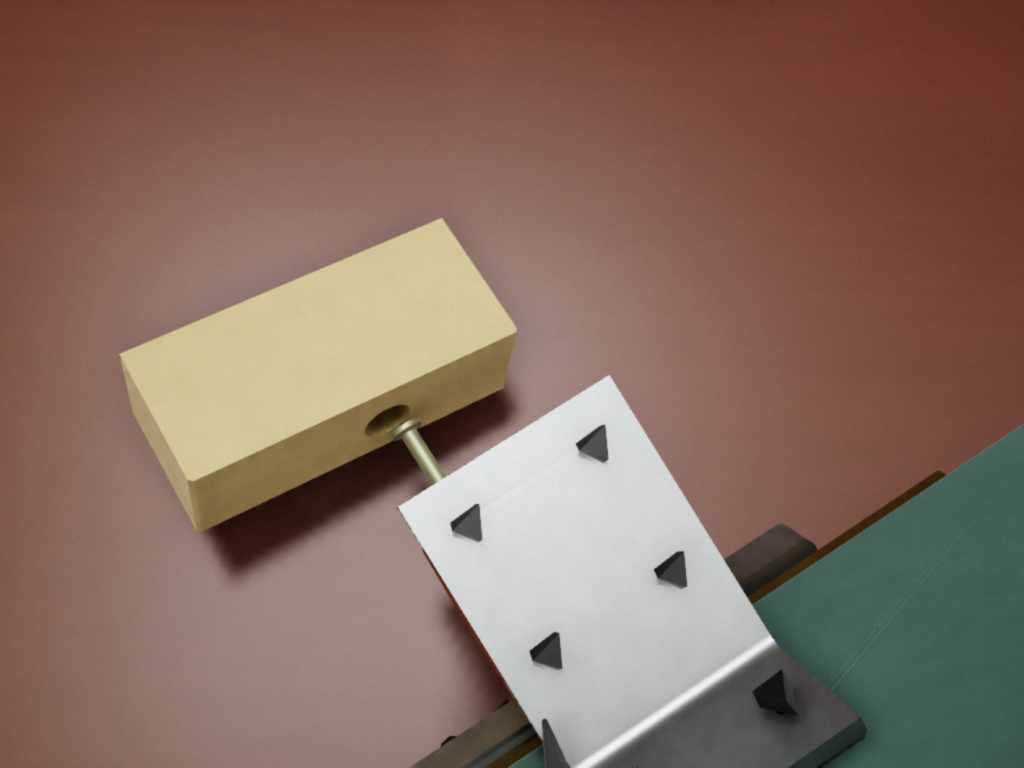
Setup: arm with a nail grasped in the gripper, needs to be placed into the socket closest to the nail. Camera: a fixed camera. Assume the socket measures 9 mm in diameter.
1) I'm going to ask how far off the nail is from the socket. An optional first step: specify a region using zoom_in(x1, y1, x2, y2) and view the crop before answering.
zoom_in(320, 370, 450, 500)
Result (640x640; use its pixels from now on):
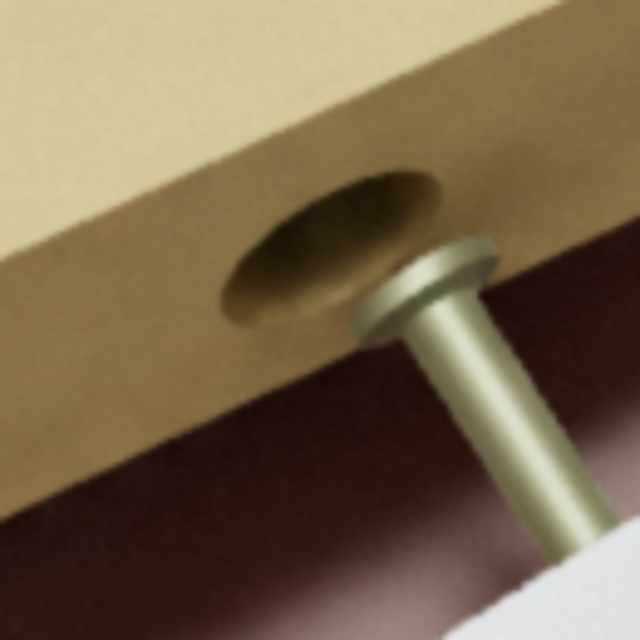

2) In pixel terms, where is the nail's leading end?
[417, 281]

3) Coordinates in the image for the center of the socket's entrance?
[331, 249]

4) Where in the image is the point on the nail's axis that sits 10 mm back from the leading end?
[565, 512]

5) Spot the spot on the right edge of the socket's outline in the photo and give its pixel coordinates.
[441, 182]

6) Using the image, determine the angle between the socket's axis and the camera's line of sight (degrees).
67°

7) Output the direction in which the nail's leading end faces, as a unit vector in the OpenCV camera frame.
[-0.54, -0.82, 0.18]

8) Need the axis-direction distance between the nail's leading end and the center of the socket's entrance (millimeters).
2.0 mm

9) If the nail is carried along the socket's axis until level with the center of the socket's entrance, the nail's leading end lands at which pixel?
[390, 238]

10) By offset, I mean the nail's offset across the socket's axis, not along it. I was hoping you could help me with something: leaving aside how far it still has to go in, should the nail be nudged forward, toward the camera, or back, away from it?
forward

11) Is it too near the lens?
No

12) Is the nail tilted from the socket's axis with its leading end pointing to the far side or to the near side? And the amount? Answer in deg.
Near side, 11°
